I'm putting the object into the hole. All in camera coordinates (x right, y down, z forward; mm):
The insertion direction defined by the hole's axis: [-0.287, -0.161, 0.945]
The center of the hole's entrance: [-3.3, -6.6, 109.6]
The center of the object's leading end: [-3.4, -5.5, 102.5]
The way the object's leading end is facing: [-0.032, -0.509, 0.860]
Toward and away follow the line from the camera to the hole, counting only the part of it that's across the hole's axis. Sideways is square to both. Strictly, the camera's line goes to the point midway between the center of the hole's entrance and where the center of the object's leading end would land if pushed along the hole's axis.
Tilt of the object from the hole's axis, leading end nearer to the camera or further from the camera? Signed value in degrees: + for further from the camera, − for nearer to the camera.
+5

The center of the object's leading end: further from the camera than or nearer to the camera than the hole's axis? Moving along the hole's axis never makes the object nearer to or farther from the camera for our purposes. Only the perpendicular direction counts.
Nearer

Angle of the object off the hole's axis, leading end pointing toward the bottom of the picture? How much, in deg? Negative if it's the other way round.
-25
